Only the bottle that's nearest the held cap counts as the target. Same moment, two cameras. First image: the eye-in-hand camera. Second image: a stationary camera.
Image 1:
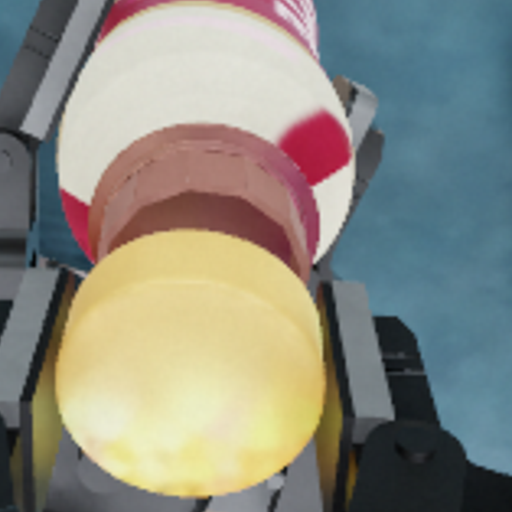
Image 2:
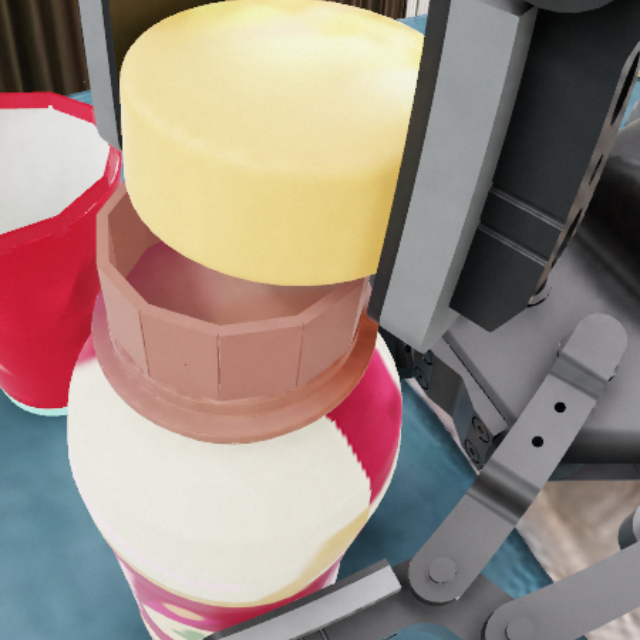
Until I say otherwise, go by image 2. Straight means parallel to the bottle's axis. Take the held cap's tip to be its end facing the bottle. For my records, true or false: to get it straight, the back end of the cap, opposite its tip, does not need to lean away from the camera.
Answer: True
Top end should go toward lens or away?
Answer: toward
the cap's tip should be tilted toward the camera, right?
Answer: no
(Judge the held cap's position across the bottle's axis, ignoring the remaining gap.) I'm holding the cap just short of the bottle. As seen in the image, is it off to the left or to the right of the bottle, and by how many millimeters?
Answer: To the right, 5.3 mm
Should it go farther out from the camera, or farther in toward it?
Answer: Farther in toward the camera, 5.4 mm.
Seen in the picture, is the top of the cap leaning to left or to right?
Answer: right
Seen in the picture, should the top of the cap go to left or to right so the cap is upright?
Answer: left
